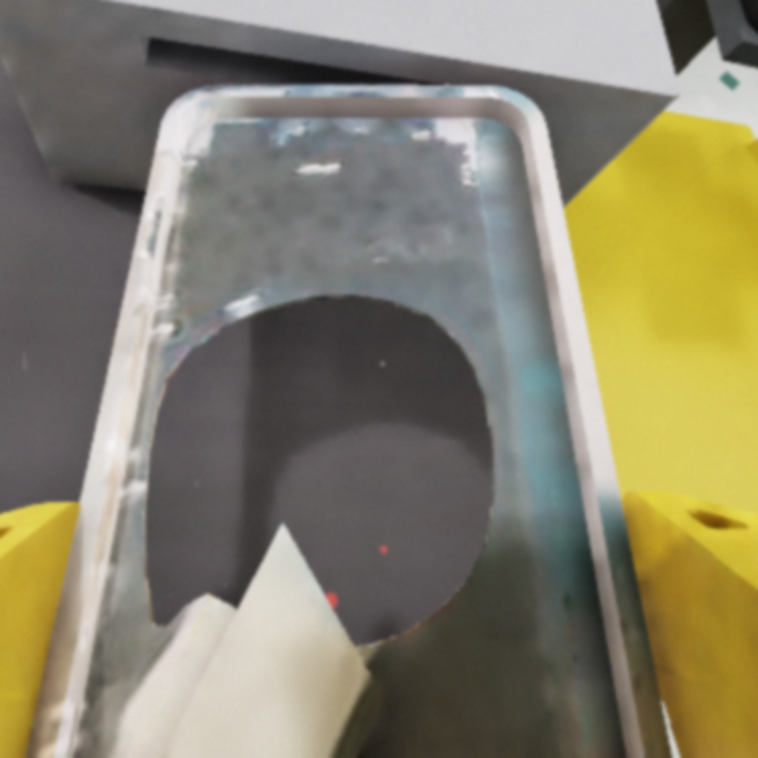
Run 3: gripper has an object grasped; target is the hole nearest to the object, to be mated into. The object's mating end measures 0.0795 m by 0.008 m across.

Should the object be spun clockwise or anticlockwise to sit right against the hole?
clockwise
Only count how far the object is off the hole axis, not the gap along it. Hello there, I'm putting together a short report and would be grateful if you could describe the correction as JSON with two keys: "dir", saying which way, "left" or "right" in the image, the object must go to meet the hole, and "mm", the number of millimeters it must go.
{"dir": "left", "mm": 5.5}
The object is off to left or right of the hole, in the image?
Right
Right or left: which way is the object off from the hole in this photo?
It's off to the right.
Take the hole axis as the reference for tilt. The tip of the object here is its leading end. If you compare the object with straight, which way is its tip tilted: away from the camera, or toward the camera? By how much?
Away from the camera, 6 degrees
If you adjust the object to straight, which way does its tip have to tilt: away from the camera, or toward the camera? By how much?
Toward the camera, 6 degrees
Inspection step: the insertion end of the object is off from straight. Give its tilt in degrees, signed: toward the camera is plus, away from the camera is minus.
-6°
